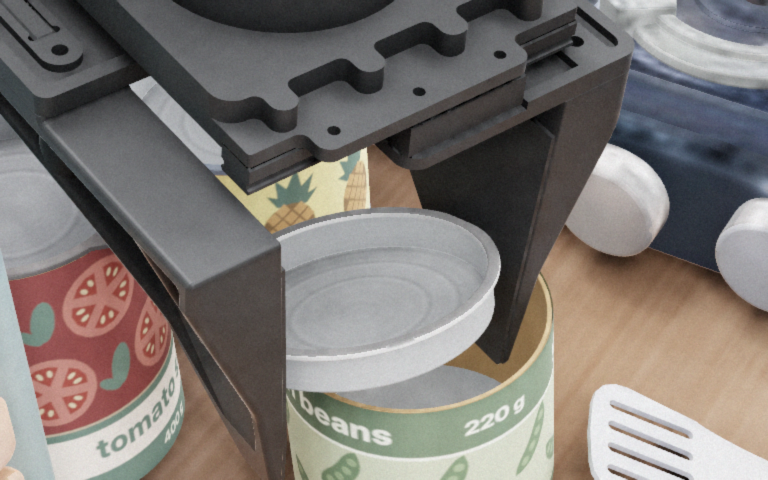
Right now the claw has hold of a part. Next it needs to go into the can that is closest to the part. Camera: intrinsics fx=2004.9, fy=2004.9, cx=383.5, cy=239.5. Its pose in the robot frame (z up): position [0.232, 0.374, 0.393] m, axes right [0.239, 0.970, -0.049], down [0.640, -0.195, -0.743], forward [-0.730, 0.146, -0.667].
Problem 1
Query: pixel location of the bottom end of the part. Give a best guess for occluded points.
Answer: (361, 319)
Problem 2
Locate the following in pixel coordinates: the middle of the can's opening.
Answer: (413, 311)
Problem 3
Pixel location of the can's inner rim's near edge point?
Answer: (421, 409)
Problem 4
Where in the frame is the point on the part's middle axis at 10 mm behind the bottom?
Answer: (354, 280)
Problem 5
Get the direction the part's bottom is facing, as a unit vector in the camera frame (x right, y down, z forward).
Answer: [0.15, 0.87, 0.46]
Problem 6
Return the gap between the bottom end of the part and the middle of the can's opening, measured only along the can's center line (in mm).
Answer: 9.4
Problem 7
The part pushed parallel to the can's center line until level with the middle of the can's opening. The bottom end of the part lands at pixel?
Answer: (363, 349)
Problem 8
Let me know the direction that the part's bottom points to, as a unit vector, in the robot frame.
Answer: [0.26, 0.04, -0.97]
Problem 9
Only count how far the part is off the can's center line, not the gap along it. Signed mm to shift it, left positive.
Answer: -11.6 mm
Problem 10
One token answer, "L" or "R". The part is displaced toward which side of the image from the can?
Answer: L
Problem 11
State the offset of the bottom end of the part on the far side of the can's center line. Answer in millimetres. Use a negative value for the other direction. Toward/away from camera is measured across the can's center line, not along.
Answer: -11.3
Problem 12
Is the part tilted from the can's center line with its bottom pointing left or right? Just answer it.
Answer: right
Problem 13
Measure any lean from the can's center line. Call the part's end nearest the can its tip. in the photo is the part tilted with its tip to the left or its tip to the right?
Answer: right
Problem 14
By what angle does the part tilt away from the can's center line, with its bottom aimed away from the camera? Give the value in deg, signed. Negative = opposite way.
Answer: -14
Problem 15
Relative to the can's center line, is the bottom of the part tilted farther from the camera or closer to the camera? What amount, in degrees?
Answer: 14° closer
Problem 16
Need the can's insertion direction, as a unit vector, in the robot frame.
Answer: [0.00, 0.00, -1.00]
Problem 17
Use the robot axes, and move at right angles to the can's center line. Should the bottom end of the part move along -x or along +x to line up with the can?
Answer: -x
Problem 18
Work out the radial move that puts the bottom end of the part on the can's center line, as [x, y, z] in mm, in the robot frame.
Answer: [-8.8, 13.6, 0.0]
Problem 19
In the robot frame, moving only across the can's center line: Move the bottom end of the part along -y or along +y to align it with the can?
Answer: +y
